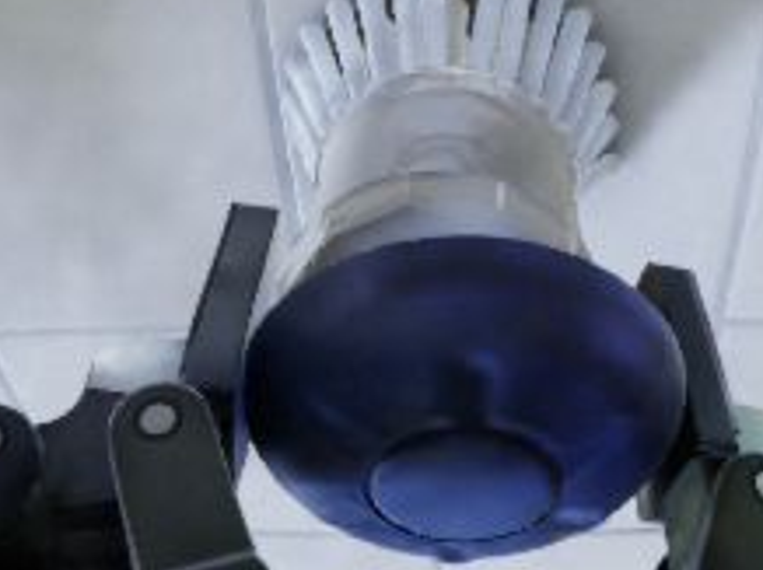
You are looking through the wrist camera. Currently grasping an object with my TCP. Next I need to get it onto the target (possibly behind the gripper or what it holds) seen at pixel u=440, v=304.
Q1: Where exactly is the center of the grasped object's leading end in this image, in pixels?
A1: (463,405)

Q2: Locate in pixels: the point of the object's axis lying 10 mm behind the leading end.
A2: (463,465)

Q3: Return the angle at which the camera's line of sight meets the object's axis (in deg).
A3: 49.2°

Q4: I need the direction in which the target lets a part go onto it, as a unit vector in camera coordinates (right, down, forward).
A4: [-0.01, -0.70, 0.71]

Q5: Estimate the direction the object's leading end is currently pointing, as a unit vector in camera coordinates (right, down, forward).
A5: [-0.03, -0.71, 0.70]

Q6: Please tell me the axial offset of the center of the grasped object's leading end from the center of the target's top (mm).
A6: 29 mm

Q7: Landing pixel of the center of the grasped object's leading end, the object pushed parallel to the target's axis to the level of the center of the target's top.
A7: (466,269)

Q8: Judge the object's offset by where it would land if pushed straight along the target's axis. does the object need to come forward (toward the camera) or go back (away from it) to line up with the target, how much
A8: back, 8 mm

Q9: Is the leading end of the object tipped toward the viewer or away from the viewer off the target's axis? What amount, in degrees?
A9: toward, 0.6°

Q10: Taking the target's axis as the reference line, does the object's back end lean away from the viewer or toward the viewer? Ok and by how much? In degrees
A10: away, 0.6°

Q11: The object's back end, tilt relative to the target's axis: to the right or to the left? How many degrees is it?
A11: right, 1.0°
